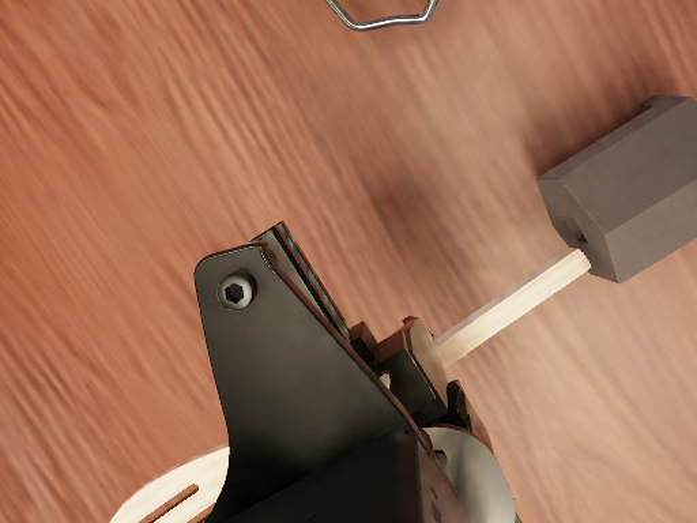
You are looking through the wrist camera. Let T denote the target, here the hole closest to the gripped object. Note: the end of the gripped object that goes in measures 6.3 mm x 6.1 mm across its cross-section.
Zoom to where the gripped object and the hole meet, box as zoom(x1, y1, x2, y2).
zoom(430, 150, 650, 370)
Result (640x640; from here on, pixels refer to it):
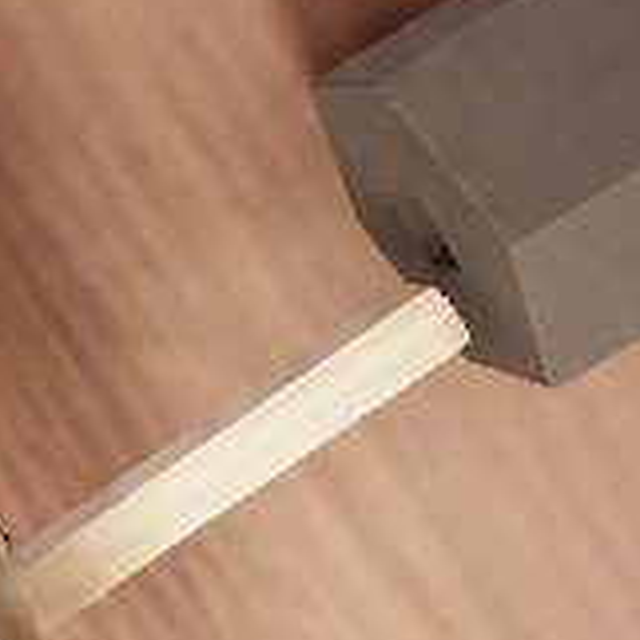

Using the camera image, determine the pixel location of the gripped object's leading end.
(441, 308)

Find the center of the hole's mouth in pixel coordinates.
(424, 232)

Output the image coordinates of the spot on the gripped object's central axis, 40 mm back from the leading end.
(78, 561)

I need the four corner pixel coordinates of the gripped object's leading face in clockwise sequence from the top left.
(407, 279), (440, 280), (475, 339), (442, 335)

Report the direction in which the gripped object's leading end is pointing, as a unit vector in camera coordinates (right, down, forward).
[0.83, -0.56, 0.08]

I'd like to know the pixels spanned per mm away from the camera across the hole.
3.2

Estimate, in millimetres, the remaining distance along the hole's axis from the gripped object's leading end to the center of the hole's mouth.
3 mm

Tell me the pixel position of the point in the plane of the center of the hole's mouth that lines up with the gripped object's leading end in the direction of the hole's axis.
(468, 292)

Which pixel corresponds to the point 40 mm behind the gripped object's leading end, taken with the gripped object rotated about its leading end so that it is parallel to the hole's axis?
(59, 540)

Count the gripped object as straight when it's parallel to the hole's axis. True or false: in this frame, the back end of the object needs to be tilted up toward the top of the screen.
True

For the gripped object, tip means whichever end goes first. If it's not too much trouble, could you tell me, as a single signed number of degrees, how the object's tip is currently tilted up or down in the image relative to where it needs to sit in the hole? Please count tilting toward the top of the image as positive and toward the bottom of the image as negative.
+3°

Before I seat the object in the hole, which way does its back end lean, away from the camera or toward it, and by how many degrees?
Toward the camera, by 6 degrees.

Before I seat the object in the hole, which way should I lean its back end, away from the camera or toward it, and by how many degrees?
Away from the camera, by 6 degrees.

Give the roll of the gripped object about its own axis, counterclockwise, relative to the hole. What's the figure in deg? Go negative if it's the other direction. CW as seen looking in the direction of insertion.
0

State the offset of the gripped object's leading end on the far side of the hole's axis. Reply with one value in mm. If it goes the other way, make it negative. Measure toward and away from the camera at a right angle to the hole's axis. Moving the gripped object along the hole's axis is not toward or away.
-1
